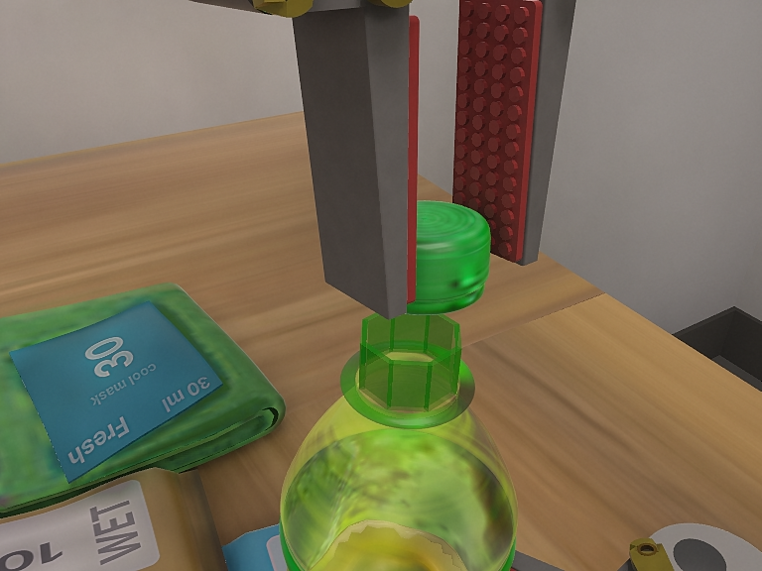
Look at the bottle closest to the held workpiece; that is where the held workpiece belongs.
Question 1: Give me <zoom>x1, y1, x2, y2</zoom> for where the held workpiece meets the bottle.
<zoom>260, 160, 520, 420</zoom>
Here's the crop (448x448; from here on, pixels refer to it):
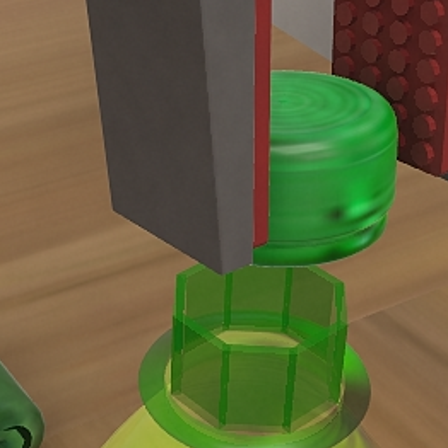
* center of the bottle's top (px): [260, 298]
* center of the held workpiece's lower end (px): [282, 220]
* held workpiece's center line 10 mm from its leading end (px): [282, 152]
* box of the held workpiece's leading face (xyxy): [179, 178, 387, 268]
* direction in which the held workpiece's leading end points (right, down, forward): [0.02, 0.90, 0.43]
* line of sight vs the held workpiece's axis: 64°
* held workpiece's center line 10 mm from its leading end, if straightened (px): [287, 156]
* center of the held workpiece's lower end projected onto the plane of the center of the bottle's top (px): [279, 264]
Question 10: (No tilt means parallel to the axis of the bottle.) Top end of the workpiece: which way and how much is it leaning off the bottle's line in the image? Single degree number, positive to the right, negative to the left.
-4°
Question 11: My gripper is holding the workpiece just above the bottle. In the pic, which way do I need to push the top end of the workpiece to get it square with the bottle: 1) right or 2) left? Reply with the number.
1
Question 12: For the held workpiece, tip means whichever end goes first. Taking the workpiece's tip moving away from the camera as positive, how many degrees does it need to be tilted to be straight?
7°
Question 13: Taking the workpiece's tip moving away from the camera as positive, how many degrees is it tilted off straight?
-7°
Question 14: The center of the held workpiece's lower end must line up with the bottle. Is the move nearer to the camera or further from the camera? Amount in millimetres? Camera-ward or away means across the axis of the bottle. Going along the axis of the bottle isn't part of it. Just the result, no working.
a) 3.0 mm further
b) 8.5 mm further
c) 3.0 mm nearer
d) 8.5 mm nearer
d
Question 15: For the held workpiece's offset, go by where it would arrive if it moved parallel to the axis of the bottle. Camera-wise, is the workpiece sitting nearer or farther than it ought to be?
farther
